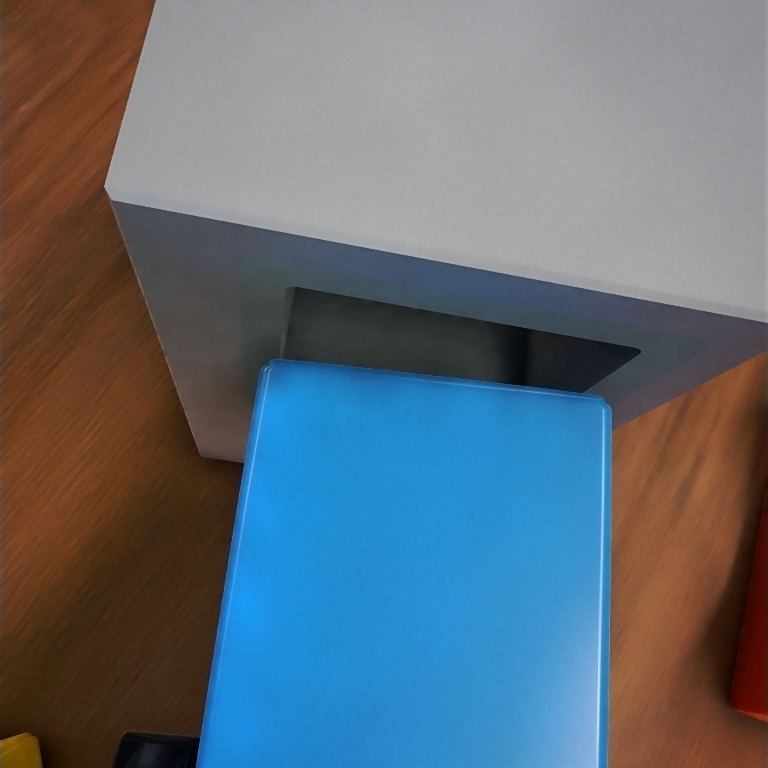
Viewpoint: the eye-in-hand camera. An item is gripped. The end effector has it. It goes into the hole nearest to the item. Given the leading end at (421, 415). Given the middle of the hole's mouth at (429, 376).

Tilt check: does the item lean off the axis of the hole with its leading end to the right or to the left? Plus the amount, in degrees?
left, 1°

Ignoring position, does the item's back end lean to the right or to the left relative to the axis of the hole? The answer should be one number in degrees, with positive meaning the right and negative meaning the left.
1

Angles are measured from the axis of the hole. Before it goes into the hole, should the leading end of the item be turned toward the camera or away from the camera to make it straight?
away

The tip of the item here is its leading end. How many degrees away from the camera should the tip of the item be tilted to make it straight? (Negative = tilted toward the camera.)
3°

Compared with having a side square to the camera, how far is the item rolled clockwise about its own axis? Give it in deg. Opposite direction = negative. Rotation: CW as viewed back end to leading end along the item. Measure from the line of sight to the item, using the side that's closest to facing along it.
4

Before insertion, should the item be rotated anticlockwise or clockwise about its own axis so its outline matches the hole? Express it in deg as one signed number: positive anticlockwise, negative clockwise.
-6

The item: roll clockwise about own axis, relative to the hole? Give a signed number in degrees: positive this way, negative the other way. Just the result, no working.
-6

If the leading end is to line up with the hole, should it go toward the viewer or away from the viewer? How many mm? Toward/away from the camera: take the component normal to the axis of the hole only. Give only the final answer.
toward, 0.4 mm

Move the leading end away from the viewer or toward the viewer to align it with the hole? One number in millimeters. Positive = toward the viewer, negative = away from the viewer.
0.4

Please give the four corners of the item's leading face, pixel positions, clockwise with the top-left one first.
(259, 352), (617, 393), (529, 457), (287, 429)

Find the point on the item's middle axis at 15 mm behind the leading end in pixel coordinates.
(406, 573)

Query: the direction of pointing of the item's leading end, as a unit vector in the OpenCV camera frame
[0.10, -0.96, 0.28]

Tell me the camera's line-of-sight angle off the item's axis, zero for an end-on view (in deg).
76°

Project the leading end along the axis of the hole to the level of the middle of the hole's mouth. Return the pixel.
(425, 377)
